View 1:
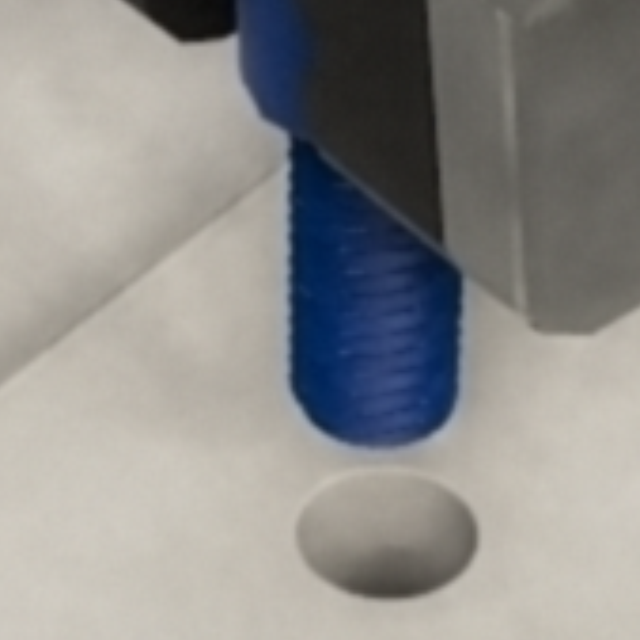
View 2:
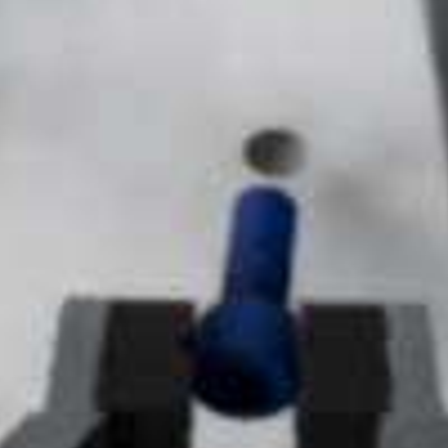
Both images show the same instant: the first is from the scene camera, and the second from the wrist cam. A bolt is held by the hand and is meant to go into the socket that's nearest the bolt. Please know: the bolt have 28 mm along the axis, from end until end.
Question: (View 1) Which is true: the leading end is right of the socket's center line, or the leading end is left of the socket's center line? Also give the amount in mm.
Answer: left, 0.9 mm
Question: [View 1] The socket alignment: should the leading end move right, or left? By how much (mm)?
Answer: right, 0.9 mm
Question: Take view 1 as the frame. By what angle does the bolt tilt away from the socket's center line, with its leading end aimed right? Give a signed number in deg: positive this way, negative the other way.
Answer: 0
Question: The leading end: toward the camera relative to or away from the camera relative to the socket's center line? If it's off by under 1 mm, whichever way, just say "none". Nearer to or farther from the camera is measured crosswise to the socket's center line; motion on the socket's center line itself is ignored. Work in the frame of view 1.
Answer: toward
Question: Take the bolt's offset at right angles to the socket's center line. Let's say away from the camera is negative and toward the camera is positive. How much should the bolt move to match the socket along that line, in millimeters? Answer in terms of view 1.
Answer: -1.6 mm
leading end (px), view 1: (373, 389)
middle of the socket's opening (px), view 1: (386, 531)
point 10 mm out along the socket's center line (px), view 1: (391, 387)
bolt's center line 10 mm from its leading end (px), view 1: (376, 236)
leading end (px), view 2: (266, 206)
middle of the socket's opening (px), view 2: (277, 154)
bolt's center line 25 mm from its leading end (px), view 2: (246, 363)
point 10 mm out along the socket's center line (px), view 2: (272, 208)
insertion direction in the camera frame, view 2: [0.01, -0.62, 0.79]
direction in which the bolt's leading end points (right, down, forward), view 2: [0.02, -0.60, 0.80]
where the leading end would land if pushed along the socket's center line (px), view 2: (272, 145)
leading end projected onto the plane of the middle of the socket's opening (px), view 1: (368, 553)
